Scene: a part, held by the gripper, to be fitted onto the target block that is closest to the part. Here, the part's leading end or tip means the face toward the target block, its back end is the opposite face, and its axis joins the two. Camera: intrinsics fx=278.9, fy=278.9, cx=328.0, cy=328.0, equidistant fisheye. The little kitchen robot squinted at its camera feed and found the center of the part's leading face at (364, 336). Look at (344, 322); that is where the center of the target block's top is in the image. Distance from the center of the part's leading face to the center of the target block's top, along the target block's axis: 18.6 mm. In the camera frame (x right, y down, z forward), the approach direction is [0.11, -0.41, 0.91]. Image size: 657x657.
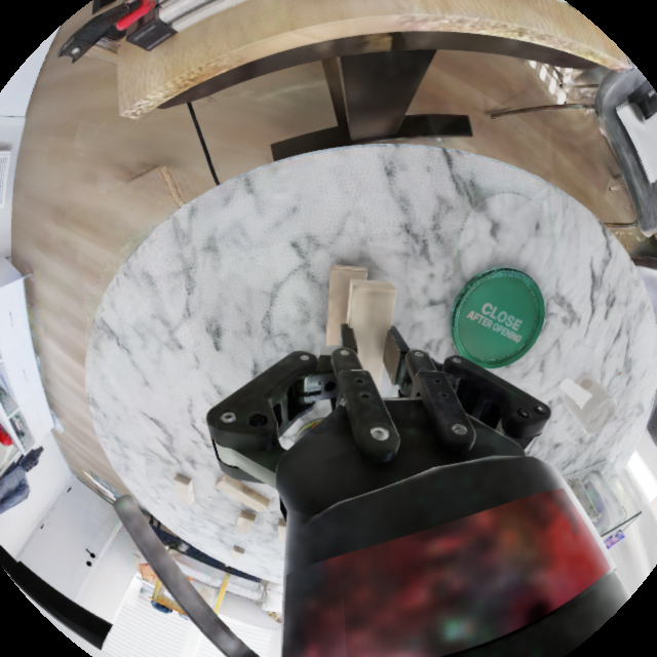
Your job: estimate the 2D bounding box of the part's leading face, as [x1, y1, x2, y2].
[340, 278, 391, 383]
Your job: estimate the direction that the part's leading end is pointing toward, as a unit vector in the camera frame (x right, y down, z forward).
[-0.02, -0.44, 0.90]
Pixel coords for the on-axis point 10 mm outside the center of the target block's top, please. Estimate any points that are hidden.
(343, 327)
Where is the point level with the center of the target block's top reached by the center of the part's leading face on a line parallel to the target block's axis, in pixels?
(364, 324)
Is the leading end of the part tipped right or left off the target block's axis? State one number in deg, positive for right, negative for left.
-7
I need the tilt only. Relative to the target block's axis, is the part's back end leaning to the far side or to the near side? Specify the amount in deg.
far side, 2 degrees
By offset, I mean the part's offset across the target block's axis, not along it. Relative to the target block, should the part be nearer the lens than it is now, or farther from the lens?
Nearer
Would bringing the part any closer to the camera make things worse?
No
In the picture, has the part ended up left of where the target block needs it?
No
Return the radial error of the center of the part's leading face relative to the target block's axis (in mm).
14 mm
